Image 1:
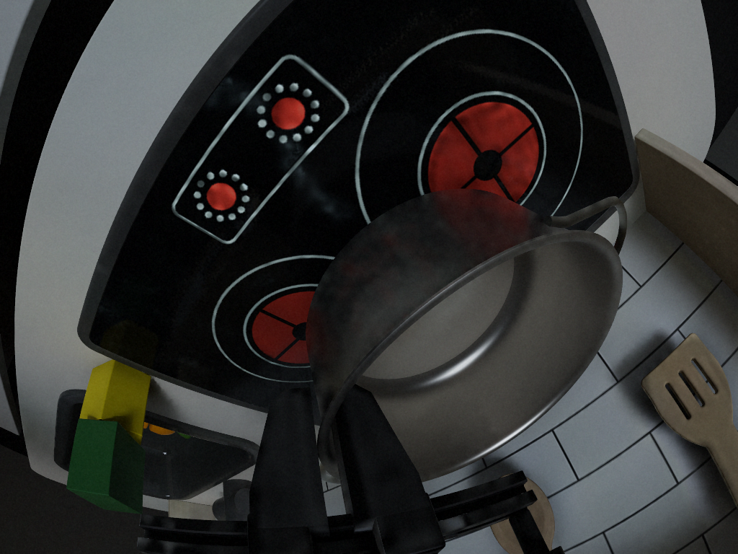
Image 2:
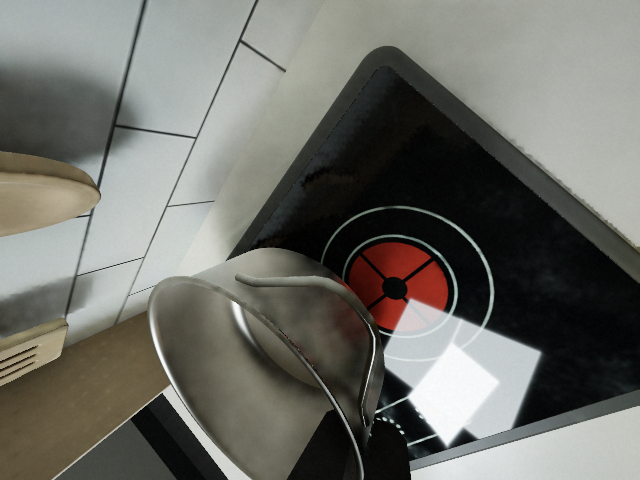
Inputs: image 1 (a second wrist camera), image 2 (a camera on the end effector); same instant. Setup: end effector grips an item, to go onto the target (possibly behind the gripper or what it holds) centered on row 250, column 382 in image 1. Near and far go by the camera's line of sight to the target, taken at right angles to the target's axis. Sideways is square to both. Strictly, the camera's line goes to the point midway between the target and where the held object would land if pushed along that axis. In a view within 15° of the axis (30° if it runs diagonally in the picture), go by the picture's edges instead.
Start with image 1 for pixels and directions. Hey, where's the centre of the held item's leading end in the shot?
(429, 305)
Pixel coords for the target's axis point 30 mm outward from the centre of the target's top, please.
(405, 299)
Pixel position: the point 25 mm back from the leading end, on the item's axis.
(459, 344)
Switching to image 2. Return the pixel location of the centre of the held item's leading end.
(298, 327)
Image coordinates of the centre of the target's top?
(337, 341)
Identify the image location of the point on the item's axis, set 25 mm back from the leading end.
(272, 356)
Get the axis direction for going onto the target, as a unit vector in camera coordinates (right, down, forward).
[0.41, -0.24, 0.88]
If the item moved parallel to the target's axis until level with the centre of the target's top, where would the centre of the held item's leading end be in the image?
(311, 312)
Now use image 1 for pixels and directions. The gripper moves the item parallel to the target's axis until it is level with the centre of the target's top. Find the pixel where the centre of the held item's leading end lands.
(415, 278)
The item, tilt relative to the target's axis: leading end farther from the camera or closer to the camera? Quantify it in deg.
3° farther
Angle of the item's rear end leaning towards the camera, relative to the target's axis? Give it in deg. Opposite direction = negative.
3
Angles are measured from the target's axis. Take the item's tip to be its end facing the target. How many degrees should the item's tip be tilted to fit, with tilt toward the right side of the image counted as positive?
8°
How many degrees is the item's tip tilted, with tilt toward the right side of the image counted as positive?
-8°
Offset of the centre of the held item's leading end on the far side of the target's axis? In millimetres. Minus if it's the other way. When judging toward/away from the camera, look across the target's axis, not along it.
24.2
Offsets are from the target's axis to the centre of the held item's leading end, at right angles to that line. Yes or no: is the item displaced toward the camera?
No
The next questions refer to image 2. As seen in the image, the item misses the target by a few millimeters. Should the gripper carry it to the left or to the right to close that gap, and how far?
To the right, 24.6 mm
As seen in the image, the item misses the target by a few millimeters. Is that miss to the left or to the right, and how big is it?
To the left, 24.6 mm
